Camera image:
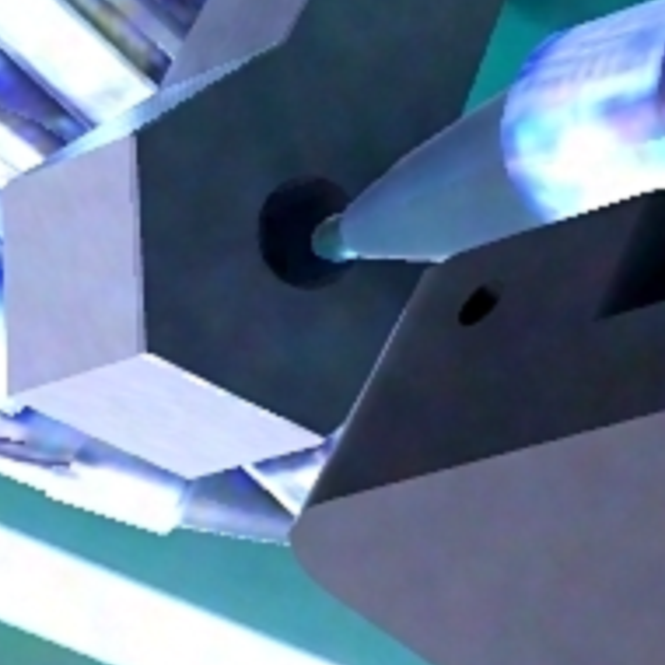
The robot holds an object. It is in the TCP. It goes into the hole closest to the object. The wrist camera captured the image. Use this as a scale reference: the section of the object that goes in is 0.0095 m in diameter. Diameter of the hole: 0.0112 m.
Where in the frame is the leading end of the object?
[322, 244]

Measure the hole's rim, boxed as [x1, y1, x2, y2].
[257, 175, 361, 289]

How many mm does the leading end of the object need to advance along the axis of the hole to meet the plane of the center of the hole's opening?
1.0 mm

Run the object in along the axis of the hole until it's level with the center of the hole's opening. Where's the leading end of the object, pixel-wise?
[316, 246]

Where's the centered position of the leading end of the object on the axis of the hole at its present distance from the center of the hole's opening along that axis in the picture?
[316, 230]

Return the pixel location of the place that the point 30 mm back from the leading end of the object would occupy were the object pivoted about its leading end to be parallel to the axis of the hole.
[524, 177]

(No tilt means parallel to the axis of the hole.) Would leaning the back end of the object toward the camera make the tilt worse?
No

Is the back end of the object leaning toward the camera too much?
No

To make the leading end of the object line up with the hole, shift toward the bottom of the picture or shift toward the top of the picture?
up

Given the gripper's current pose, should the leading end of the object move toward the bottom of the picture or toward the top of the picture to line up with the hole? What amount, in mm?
up, 1.5 mm

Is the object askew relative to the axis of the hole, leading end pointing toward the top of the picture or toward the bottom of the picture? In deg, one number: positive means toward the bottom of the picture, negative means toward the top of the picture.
2
